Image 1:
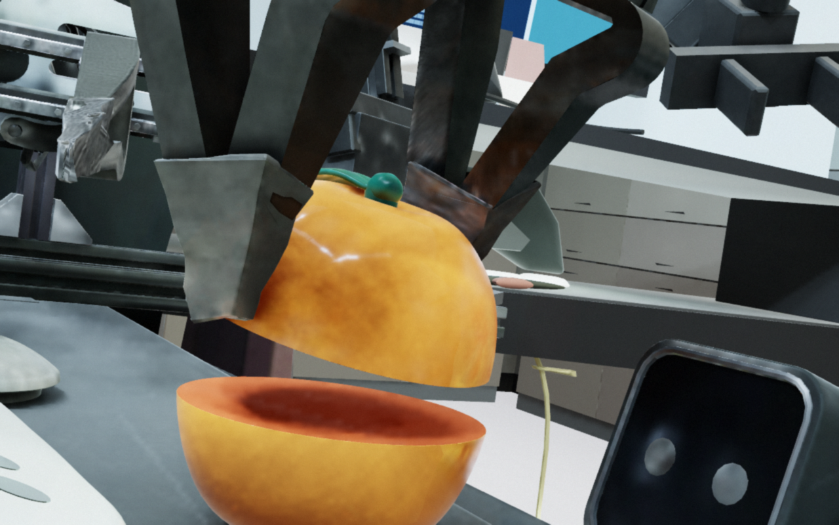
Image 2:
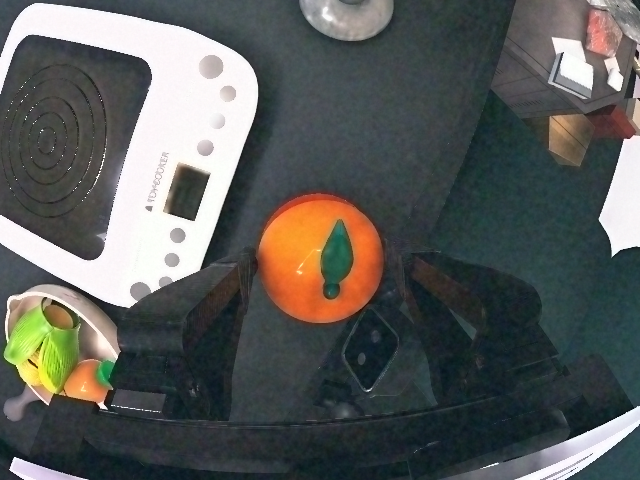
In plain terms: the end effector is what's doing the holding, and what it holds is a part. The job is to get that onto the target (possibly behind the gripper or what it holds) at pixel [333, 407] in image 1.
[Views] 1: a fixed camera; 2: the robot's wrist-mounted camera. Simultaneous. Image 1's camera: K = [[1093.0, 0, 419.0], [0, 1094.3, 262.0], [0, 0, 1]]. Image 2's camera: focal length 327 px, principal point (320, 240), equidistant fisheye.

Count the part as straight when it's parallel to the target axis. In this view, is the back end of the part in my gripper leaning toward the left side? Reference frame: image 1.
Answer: No
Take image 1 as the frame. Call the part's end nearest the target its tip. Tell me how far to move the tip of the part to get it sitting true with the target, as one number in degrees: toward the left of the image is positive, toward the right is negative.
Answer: -9°
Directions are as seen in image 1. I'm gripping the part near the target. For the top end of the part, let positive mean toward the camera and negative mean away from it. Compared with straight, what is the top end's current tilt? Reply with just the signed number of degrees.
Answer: 5
